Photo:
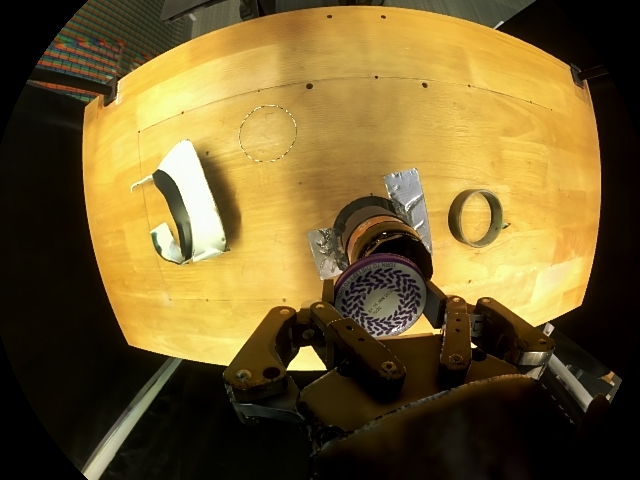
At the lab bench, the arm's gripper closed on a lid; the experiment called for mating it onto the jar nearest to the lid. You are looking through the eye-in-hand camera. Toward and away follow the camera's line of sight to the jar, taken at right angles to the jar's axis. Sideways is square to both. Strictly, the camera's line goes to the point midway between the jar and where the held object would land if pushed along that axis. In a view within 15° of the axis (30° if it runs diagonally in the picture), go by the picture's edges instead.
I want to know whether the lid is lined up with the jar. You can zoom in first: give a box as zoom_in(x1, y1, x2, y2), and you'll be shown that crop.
zoom_in(300, 180, 480, 360)
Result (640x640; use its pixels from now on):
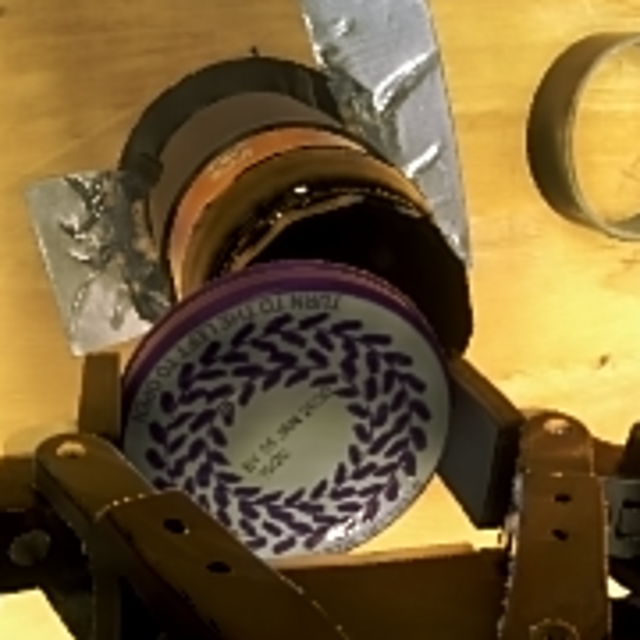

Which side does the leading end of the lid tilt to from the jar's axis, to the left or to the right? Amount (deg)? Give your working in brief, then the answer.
Leading end at (283, 418)
10 mm back along its center line: (292, 447)
If it were straight, that would be at (292, 443)
The difference has a component of 1.9 px to the left
At about 5.47 px/mm, that's 1.9 / 5.47 = 0.3 mm
Its rear end leans asin(0.3 / 10) = 2° that way, so its leading end points to the right
Final answer: 2 degrees right

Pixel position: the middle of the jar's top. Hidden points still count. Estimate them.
(350, 335)

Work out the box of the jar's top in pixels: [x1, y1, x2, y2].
[216, 202, 474, 453]

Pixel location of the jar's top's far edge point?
(398, 435)

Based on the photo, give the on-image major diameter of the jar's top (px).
266

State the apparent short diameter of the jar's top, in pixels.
233

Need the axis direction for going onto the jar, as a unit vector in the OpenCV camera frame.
[0.06, -0.24, 0.97]

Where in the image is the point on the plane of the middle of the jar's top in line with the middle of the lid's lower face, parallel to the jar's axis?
(264, 369)

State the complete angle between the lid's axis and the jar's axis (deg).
4
